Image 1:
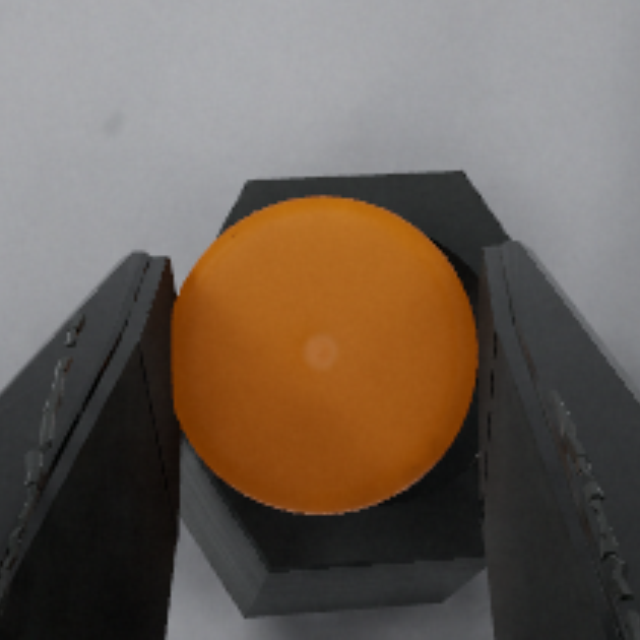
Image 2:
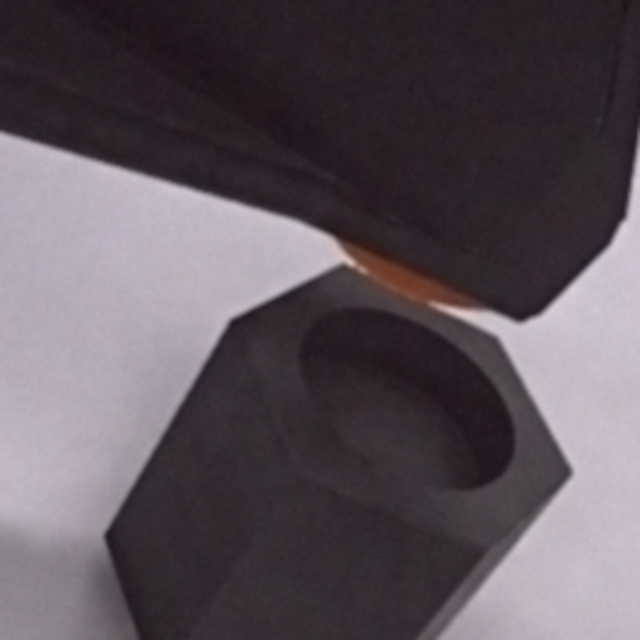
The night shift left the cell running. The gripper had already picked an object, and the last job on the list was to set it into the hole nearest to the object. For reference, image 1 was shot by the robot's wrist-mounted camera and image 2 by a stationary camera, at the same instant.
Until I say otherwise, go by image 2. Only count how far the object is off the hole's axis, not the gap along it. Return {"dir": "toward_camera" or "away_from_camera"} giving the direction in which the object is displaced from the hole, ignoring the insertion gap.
{"dir": "away_from_camera"}
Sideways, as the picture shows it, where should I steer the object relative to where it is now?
Further right
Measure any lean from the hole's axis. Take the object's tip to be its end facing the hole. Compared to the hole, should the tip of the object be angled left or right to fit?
Left.
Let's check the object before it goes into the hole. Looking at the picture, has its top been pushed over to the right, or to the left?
Left
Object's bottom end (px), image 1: (328,357)
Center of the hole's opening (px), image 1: (371,360)
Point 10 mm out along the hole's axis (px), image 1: (386,331)
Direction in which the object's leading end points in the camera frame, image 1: [0.00, 0.24, 0.97]
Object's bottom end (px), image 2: (442,239)
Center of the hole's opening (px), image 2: (410,395)
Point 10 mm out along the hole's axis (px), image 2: (463,319)
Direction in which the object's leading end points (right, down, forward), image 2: [-0.29, 0.78, 0.56]
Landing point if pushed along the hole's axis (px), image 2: (366,353)
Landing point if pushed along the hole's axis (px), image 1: (310,399)
